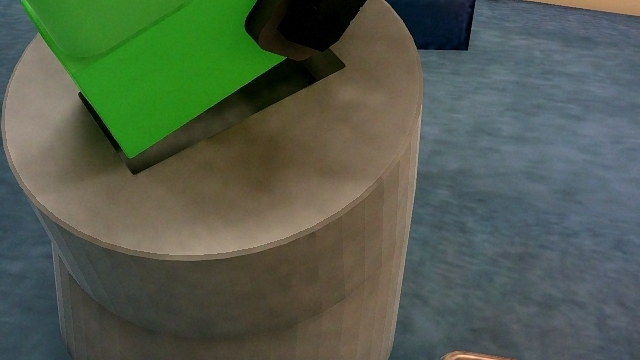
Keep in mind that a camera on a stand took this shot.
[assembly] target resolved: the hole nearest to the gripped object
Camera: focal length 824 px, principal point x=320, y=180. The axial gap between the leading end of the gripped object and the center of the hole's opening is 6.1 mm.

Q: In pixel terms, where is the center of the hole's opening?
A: x=212, y=79
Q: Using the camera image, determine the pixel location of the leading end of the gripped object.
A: x=201, y=62
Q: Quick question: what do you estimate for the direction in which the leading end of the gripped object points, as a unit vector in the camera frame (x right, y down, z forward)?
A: [0.17, 0.51, 0.84]
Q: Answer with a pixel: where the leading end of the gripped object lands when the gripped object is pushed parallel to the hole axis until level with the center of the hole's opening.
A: x=204, y=78
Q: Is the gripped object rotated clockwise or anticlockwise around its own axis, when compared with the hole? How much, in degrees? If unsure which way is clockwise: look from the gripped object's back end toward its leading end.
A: 1° anticlockwise
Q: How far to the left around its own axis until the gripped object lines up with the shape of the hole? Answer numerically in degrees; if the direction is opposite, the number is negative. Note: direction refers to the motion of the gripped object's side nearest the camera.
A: 1
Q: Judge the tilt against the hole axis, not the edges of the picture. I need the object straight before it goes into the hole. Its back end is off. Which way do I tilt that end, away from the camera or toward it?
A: Away from the camera.
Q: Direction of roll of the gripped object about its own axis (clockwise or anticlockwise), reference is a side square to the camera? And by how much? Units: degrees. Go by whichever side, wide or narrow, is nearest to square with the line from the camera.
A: 11° anticlockwise
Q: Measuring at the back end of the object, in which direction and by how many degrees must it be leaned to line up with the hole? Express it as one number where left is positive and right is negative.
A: -8°
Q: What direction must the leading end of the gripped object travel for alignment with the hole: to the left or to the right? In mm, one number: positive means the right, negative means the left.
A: 2.0
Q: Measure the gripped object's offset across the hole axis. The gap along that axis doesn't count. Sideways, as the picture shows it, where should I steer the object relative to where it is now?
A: Further right
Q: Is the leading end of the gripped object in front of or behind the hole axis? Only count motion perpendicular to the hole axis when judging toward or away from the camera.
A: behind
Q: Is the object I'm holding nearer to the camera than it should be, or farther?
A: It's farther than it should be.
